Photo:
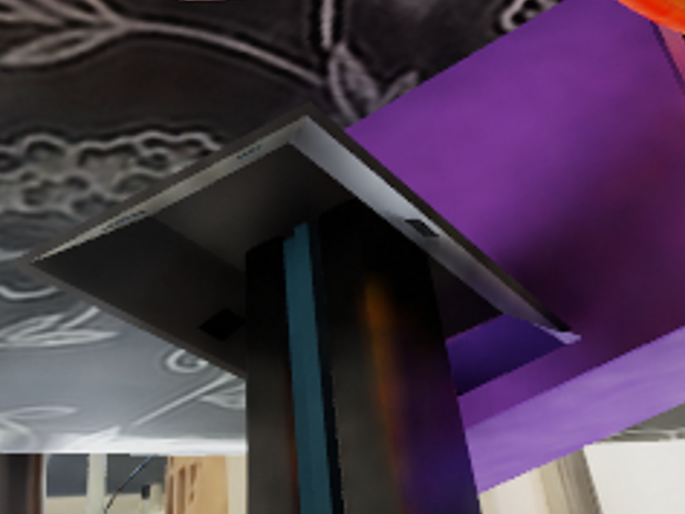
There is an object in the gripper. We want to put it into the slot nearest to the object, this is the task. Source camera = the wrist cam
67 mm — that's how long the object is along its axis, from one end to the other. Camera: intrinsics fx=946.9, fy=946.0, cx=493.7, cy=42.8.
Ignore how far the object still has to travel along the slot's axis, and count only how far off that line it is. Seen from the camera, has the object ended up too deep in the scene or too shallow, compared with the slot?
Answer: Too deep
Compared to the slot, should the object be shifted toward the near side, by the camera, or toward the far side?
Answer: Toward the near side, 1.5 mm.
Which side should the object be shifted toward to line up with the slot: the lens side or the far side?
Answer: the lens side
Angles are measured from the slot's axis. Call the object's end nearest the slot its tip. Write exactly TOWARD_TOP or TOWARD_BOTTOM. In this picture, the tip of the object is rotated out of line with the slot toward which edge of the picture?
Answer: TOWARD_BOTTOM
